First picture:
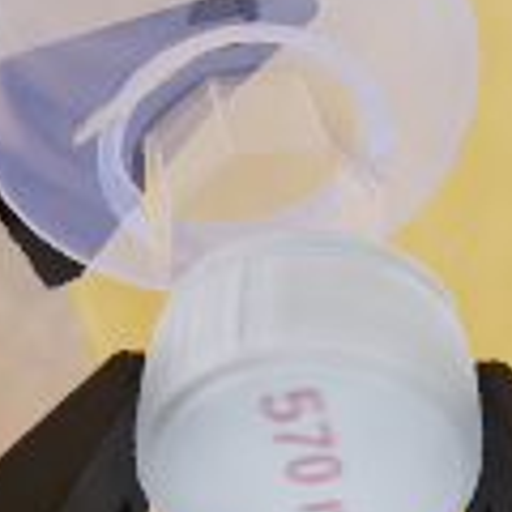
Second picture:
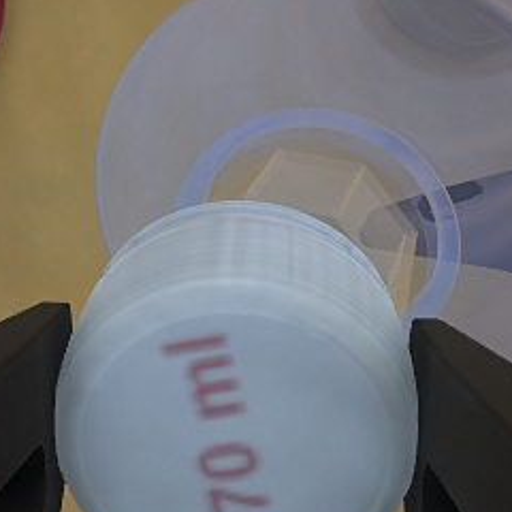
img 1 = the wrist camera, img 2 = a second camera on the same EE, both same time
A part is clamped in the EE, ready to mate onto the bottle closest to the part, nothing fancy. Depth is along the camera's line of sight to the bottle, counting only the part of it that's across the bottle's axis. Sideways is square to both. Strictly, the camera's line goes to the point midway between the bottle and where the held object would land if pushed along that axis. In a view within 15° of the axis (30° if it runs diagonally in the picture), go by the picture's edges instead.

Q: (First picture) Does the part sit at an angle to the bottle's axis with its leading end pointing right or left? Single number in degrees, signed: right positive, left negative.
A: 12
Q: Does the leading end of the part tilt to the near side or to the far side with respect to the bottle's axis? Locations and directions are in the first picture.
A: far side
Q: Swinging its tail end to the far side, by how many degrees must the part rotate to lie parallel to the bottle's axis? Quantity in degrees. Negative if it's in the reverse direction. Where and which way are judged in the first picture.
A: 5
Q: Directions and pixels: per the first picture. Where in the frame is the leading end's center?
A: (309, 348)
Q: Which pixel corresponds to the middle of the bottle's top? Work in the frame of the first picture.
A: (273, 238)
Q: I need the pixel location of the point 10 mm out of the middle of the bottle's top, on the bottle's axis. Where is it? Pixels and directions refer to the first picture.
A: (291, 294)
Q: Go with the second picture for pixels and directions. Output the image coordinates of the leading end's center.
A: (241, 340)
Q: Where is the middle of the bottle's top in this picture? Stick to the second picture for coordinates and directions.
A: (282, 301)
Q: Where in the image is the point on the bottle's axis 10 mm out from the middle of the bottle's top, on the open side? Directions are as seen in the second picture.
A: (260, 342)
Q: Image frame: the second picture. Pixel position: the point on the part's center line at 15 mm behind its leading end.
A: (235, 426)
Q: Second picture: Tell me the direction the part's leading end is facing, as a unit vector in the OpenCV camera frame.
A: [0.06, -0.35, 0.94]
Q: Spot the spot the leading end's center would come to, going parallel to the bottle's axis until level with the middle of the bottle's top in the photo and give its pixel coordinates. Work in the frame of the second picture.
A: (277, 277)
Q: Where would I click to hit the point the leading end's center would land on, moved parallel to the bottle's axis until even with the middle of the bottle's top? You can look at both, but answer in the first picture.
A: (279, 258)
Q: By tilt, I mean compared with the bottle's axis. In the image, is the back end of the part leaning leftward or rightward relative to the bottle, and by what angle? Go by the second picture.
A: Rightward, 13°
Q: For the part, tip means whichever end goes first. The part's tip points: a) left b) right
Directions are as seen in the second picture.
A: a
